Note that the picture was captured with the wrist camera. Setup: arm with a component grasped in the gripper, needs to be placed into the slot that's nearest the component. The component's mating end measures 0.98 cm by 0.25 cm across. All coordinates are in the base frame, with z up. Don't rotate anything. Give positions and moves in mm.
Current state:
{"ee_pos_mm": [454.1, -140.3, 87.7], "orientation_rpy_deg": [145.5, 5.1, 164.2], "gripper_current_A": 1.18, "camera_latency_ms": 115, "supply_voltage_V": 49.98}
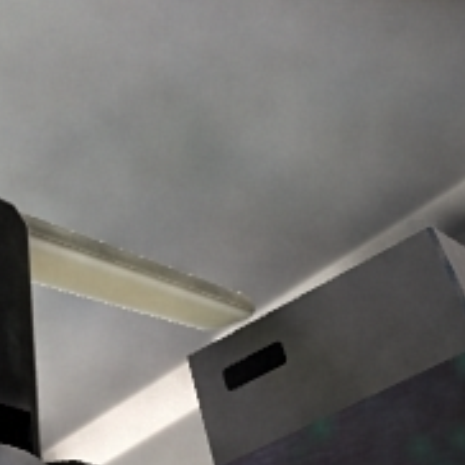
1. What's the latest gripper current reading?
1.18 A

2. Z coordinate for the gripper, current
87.7
